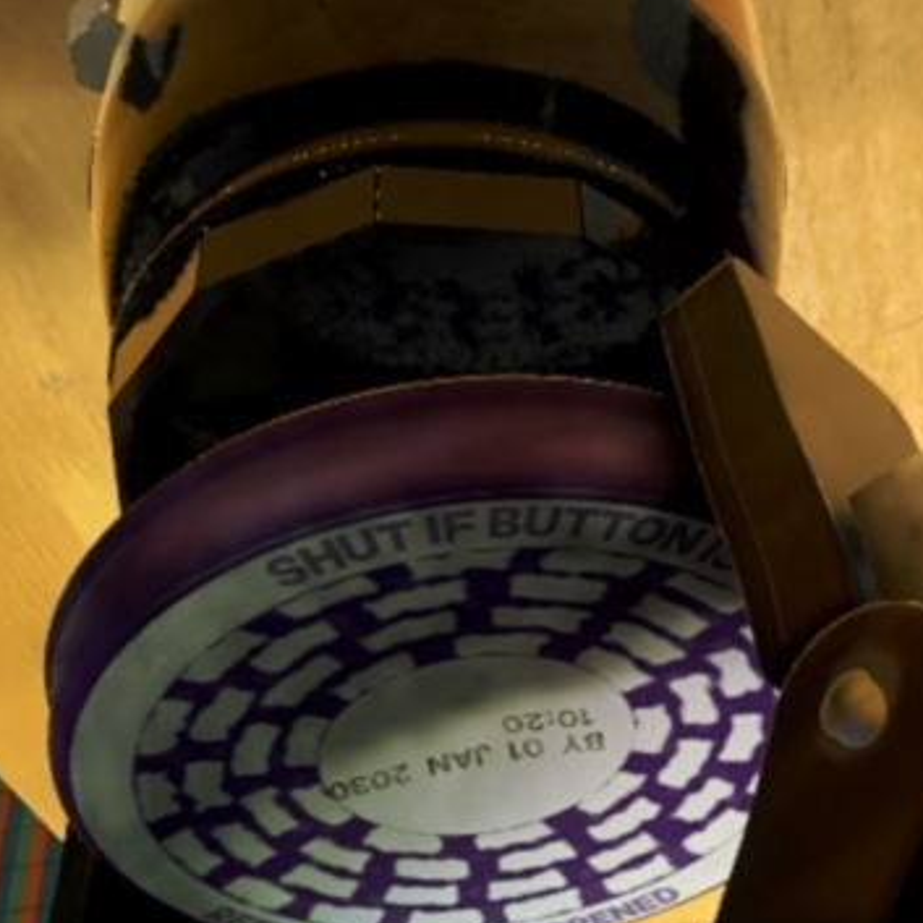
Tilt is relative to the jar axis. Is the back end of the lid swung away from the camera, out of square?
No

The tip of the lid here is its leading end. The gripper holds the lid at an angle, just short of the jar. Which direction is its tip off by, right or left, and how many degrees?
Left, 5.1 degrees

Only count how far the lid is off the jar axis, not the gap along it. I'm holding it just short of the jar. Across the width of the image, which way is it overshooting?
To the right.

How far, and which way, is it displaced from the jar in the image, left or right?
1.7 mm right
